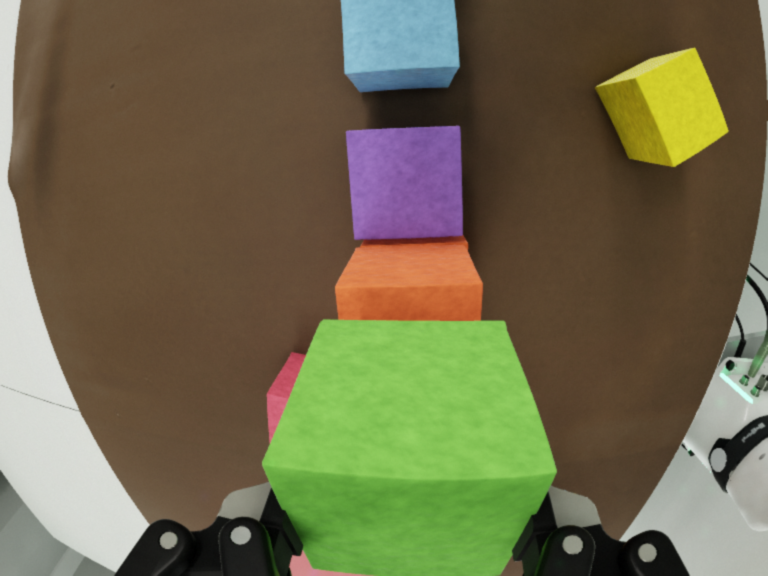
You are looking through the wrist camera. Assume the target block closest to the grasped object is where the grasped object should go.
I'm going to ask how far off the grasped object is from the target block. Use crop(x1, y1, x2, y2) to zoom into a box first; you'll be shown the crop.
crop(260, 196, 640, 576)
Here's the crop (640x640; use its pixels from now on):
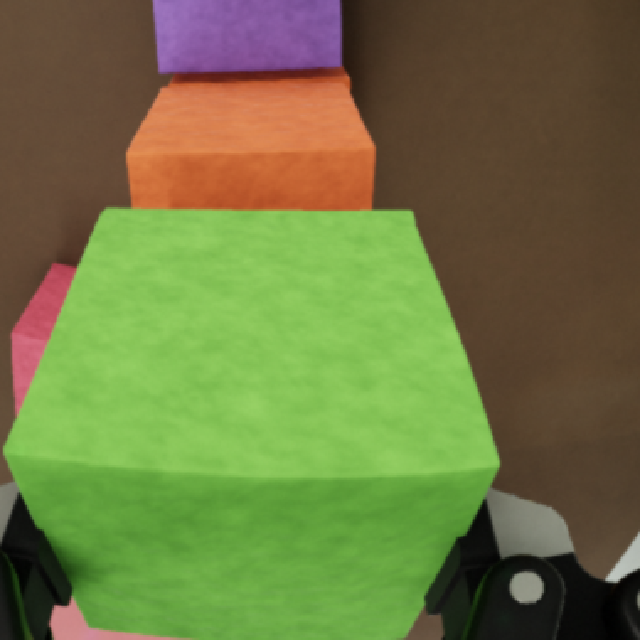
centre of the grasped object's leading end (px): (257, 327)
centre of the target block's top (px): (253, 260)
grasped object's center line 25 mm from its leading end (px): (254, 411)
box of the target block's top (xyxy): [123, 145, 377, 352]
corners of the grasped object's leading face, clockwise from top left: (104, 206), (413, 208), (376, 415), (135, 411)
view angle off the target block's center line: 31 degrees
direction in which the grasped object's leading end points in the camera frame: [0.08, -0.43, 0.90]
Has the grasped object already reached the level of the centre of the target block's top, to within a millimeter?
no
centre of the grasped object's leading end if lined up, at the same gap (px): (252, 327)
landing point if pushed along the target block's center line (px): (257, 260)
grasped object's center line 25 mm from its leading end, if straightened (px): (257, 404)
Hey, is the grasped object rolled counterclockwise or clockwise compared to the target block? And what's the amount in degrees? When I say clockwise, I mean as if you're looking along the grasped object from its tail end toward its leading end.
1 degree clockwise
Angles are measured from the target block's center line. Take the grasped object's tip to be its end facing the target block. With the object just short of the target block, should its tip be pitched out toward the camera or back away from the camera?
Back away from the camera
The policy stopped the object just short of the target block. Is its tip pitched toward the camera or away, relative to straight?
Its tip is pitched toward the camera.
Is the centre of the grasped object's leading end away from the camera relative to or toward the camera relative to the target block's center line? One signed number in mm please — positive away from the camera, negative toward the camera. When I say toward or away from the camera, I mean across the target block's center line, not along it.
0.1
